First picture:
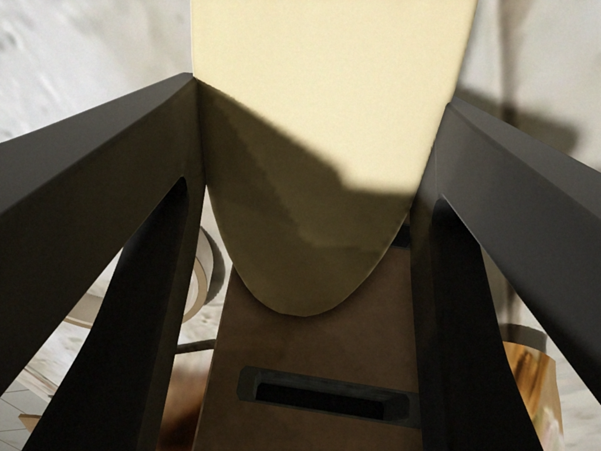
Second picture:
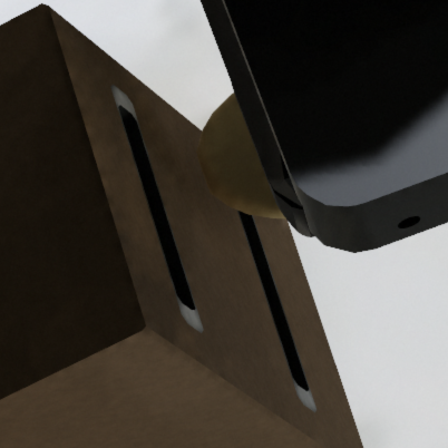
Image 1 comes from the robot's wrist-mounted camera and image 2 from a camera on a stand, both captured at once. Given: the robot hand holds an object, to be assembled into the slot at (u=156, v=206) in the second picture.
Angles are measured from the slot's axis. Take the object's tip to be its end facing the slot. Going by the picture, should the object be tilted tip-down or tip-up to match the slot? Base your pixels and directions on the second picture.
tip-down
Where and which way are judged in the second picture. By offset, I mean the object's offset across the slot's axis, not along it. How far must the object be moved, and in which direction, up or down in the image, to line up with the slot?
1.3 mm down
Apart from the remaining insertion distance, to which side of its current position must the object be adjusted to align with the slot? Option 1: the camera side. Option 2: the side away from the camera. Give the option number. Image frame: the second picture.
1
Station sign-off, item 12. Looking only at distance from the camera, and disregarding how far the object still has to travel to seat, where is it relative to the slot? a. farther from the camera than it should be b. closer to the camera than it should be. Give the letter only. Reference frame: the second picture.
a
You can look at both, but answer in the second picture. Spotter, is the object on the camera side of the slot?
No
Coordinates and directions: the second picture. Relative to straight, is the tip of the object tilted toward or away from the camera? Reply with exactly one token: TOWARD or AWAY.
TOWARD
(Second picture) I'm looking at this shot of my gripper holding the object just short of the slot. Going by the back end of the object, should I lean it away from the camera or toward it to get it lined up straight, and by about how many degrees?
Toward the camera, 19°
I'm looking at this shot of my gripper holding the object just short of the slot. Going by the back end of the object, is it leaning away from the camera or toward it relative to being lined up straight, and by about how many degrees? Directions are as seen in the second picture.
Away from the camera, 19°
